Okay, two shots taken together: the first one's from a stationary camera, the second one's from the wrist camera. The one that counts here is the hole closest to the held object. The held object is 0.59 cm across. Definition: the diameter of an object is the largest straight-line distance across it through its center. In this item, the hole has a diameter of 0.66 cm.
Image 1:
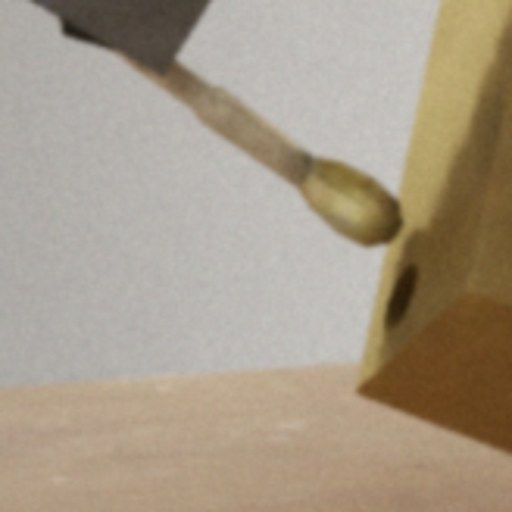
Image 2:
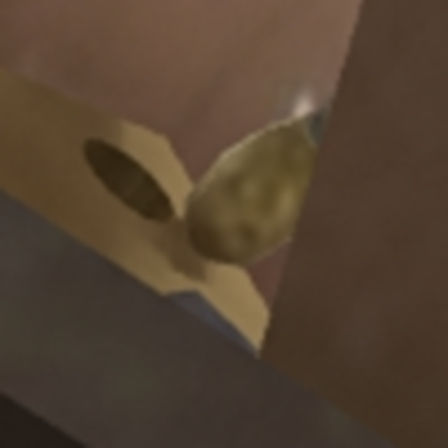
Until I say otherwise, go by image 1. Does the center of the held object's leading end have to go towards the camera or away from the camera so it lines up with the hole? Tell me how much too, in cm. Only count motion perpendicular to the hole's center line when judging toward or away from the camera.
0.5 cm towards
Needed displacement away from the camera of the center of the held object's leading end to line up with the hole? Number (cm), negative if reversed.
-0.5
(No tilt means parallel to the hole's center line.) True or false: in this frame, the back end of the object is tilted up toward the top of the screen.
True
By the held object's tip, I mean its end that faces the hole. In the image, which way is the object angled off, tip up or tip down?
Tip down
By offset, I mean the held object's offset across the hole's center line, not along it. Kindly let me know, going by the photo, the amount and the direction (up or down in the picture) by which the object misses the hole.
Up, 5 mm
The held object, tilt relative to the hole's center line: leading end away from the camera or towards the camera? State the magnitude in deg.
6° away
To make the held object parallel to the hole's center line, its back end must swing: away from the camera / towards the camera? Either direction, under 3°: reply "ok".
Away
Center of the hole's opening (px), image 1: (400, 297)
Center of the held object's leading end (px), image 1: (394, 233)
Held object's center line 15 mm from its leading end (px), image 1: (267, 142)
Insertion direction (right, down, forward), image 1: [0.89, 0.36, 0.27]
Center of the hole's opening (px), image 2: (129, 181)
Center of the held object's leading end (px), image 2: (208, 249)
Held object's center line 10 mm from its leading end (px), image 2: (311, 128)
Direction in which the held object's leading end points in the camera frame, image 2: [-0.60, 0.71, 0.35]
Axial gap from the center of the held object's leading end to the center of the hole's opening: 0.1 cm
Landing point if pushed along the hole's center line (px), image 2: (191, 268)
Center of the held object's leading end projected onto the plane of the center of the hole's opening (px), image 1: (408, 239)
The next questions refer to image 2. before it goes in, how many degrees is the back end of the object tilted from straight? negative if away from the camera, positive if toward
+14°
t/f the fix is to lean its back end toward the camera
false
